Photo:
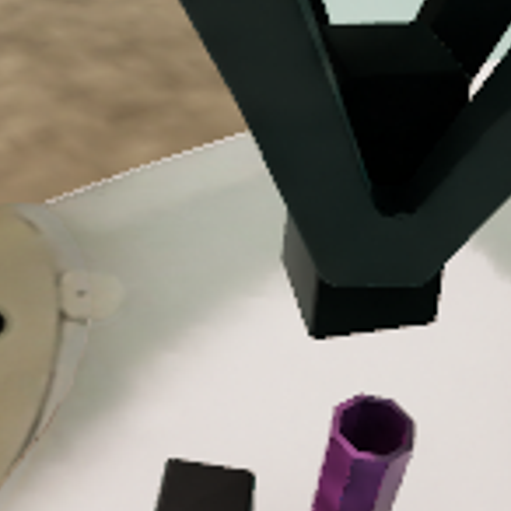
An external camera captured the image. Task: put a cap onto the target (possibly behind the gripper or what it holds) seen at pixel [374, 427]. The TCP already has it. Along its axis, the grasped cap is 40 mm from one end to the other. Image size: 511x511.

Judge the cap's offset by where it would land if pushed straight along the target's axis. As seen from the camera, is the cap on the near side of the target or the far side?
far
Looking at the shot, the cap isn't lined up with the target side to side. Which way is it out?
Left
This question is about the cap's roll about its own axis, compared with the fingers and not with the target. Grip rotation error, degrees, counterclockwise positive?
+10°
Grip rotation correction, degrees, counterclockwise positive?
-10°
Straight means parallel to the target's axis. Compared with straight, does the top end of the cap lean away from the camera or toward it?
toward
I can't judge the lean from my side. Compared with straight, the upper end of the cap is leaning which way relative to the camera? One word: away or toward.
toward
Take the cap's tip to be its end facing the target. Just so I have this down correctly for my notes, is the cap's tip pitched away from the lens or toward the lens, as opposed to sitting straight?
Away
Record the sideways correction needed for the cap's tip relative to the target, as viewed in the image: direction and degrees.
Left, 4°
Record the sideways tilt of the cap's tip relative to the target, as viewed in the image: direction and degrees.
Right, 4°
